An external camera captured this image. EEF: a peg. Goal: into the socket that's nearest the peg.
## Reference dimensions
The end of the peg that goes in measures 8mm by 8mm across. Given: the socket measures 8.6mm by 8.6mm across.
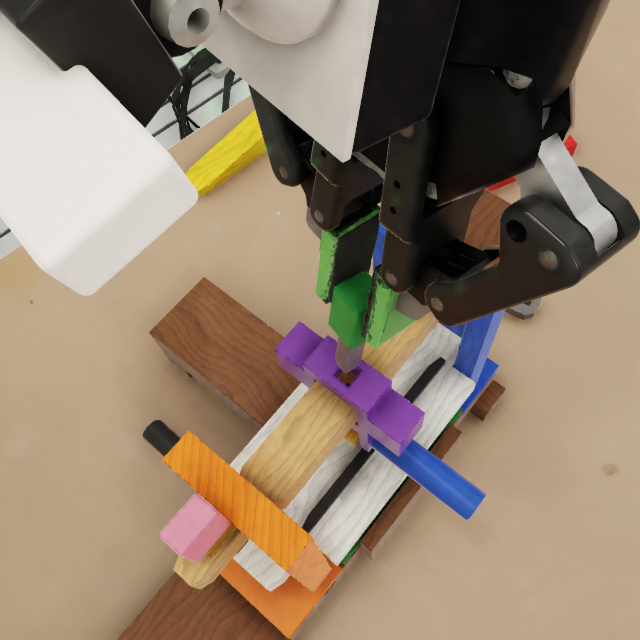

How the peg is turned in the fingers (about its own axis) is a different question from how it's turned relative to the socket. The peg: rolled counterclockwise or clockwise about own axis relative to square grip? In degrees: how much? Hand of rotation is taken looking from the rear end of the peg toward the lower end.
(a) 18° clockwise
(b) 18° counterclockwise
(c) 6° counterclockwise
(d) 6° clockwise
d
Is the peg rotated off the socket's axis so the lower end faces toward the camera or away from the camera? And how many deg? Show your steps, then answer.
Lower end at (346, 367)
50 mm back along its center line: (361, 294)
If it were straight, that would be at (340, 315)
The difference has a component of 21.0 px away from the camera
At about 2.48 px/mm, that's 21.0 / 2.48 = 8.5 mm
Its rear end leans asin(8.5 / 50) = 10° that way, so its lower end points toward the camera
Final answer: 10° toward
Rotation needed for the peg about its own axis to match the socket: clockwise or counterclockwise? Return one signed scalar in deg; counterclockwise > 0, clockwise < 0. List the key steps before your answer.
Across its lower end, its midline runs from (342, 362) to (350, 372)
Matched to the socket, that would run from (340, 363) to (351, 371)
So it's rolled about 16° clockwise
Final answer: 16
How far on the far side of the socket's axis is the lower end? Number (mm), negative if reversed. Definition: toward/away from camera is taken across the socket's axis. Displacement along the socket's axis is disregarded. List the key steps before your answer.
Lower end at (346, 367), socket at (346, 372)
Gap along the axis ≈ 8.3 mm
Pushed straight in, it lands at (346, 374)
Its miss has a component of 1.4 px toward the camera
Scale that way ≈ 2.16 px/mm
Offset = 1.4 / 2.16 = 0.6 mm
Final answer: -0.6
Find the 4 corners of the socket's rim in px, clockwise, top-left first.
(344, 358), (361, 371), (348, 386), (331, 374)
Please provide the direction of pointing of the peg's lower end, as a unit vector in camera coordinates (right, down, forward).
[-0.08, 0.59, 0.81]
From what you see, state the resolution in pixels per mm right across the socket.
2.3
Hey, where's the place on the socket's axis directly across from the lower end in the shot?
(345, 365)
